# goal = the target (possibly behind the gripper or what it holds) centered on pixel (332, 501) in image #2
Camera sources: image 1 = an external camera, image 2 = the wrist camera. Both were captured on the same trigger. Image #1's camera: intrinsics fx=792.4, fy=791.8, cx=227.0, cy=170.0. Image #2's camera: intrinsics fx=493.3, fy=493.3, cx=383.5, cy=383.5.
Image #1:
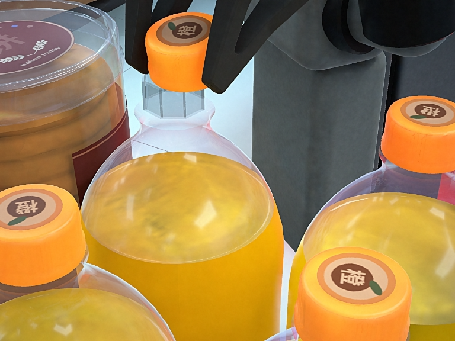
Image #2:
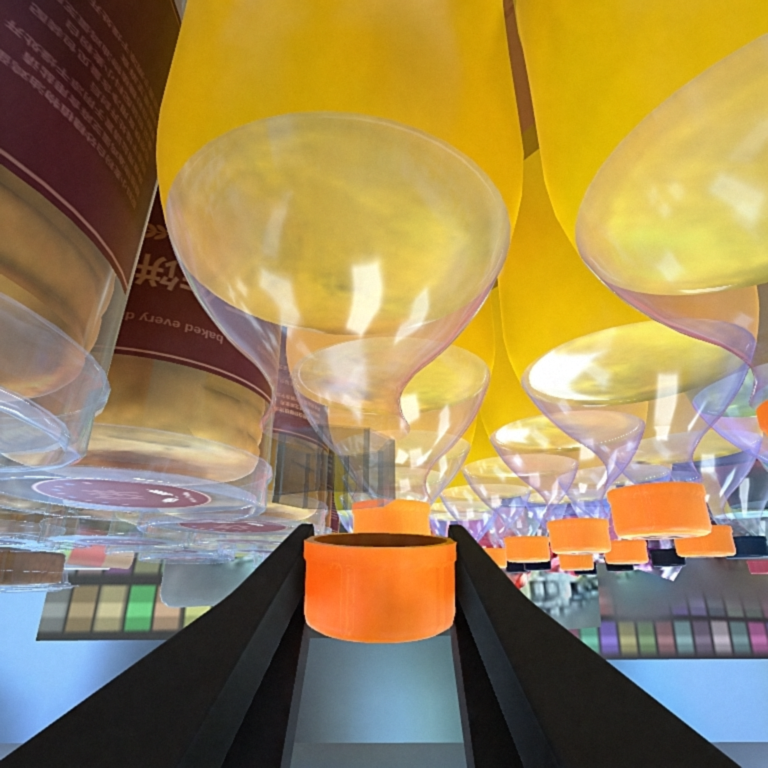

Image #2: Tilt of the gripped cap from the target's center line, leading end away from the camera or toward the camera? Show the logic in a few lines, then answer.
If it were straight, the gripped cap would be seen about 85° from end-on
It's seen about 96° from end-on
Its tail end leans 96 - 85 = 11° away from the camera, so its leading end points toward the camera
=> toward
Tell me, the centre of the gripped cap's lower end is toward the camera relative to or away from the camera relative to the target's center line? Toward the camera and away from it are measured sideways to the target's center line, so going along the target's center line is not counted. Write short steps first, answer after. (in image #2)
Image #2: leading end at (380, 539), target at (332, 501)
Image #1: leading end at (190, 67), target at (173, 75)
Let g be the gap along the axis, d the offset away from image #2's camera, and s the offset to the right in image #2
s ≈ 10.1 mm
In image #2 it looks 7.6 mm out along the axis: 0.99 g + 0.16 d - 0.01 s = 7.6
In image #1 it looks 6.5 mm across the axis (right is positive): -0.61 d + 0.79 s = 6.5
Solving: g = 7.4 mm, d = 2.4 mm
=> away
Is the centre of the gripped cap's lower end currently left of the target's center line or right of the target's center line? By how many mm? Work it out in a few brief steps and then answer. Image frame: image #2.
Leading end at (380, 539), target at (332, 501)
Gap along the axis ≈ 7.3 mm
Pushed straight on, it lands at (380, 503)
Its miss has a component of 48.1 px right
Scale that way ≈ 4.75 px/mm
Offset = 48.1 / 4.75 = 10.1 mm
=> right, 10.1 mm
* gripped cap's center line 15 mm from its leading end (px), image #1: (184, 33)
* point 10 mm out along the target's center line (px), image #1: (172, 52)
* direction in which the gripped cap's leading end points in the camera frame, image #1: [0.10, 0.74, 0.67]
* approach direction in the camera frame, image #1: [0.00, 0.84, 0.55]
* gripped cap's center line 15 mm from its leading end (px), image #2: (379, 616)
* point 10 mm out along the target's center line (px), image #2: (330, 551)
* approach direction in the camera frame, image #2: [0.00, -0.92, 0.38]
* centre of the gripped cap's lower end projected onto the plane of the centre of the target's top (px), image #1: (190, 84)
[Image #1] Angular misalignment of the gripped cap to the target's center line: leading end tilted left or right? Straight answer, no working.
right
